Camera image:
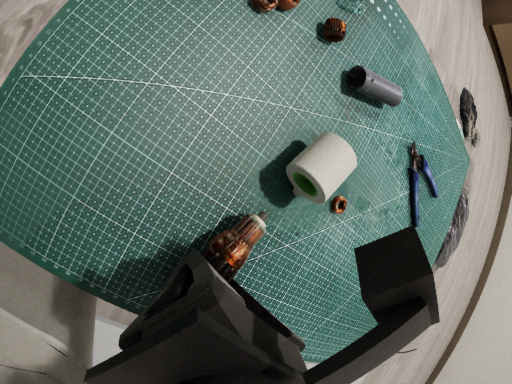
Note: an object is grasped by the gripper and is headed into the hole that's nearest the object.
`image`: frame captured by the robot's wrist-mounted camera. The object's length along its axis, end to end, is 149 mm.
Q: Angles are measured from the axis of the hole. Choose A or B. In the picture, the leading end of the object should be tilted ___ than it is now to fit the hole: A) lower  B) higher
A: A
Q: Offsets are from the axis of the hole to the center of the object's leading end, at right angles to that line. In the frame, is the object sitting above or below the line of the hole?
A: Above
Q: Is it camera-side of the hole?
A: No.
